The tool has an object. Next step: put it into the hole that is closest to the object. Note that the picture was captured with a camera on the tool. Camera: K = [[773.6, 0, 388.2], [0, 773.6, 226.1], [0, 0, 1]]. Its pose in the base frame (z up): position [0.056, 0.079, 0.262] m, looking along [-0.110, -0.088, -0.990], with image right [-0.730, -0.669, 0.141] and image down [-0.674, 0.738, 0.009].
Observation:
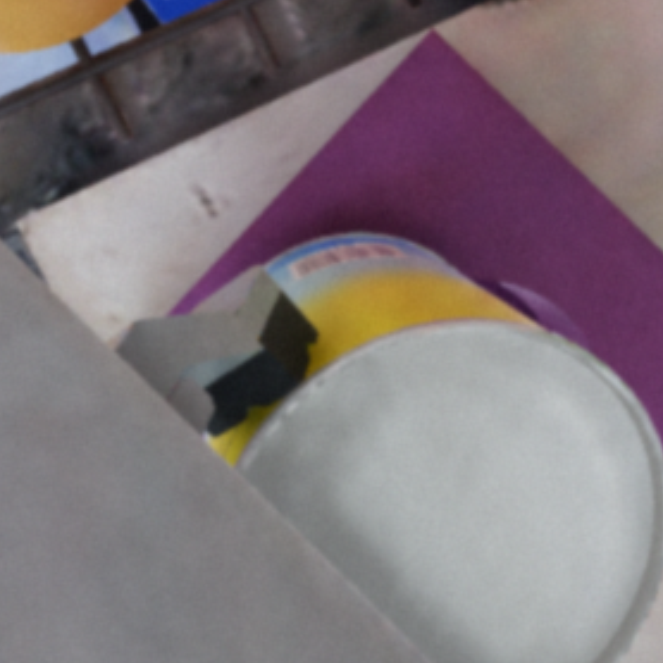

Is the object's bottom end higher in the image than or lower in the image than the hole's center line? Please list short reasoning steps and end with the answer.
Leading end at (354, 380), hole at (475, 419)
Gap along the axis ≈ 13.3 mm
Pushed straight in, it lands at (349, 370)
Its miss has a component of 53.8 px toward the top of the picture
Scale that way ≈ 3.7 px/mm
Offset = 53.8 / 3.7 = 14.5 mm
Final answer: Higher
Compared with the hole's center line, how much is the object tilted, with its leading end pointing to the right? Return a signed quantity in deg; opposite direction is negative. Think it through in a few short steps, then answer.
Leading end at (354, 380)
50 mm back along its center line: (407, 473)
If it were straight, that would be at (380, 435)
The difference has a component of 27.6 px to the right
At about 5.3 px/mm, that's 27.6 / 5.3 = 5.2 mm
Its back end leans asin(5.2 / 50) = 6° that way, so its leading end points to the left
Final answer: -6
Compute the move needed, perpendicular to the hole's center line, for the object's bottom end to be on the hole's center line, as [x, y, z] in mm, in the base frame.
[-35.3, -12.6, 0.0]
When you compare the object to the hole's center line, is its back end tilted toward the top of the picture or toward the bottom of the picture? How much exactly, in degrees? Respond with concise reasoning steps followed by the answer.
Leading end at (354, 380)
50 mm back along its center line: (407, 473)
If it were straight, that would be at (380, 435)
The difference has a component of 39.9 px toward the bottom of the picture
At about 5.34 px/mm, that's 39.9 / 5.34 = 7.5 mm
Its back end leans asin(7.5 / 50) = 9° that way, so its leading end points toward the top of the picture
Final answer: Down, 9°
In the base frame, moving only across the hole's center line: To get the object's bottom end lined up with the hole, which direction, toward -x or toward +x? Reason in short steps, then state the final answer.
Move to the right ≈ 34.5 mm, along [-0.74, -0.68, 0.00]
Move toward the bottom of the picture ≈ 14.5 mm, along [-0.68, 0.74, 0.00]
x: 34.5 × -0.74 + 14.5 × -0.68 = -35.4 mm
Final answer: -x
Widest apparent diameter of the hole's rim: 283 px
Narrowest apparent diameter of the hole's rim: 269 px
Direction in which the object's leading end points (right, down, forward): [-0.24, -0.16, 0.96]
